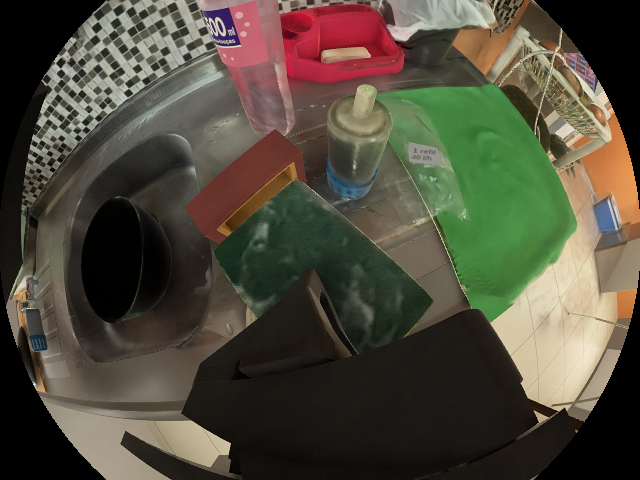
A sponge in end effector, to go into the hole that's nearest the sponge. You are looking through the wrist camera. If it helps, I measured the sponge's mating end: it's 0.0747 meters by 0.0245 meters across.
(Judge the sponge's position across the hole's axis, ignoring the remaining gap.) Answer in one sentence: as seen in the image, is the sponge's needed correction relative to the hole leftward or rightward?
Its needed correction is rightward.
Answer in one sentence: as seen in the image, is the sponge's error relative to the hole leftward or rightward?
Its error is leftward.
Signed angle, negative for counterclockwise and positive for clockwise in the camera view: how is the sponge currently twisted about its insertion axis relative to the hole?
1.9°
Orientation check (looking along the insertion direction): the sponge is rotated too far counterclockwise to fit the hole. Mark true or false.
False
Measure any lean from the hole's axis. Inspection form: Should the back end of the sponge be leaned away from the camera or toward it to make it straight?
The back end should be leaned 12.5° away from the camera.
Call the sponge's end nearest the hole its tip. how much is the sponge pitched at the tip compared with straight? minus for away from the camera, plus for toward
-12.5°
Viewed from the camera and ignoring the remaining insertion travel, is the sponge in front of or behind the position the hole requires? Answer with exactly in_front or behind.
in_front
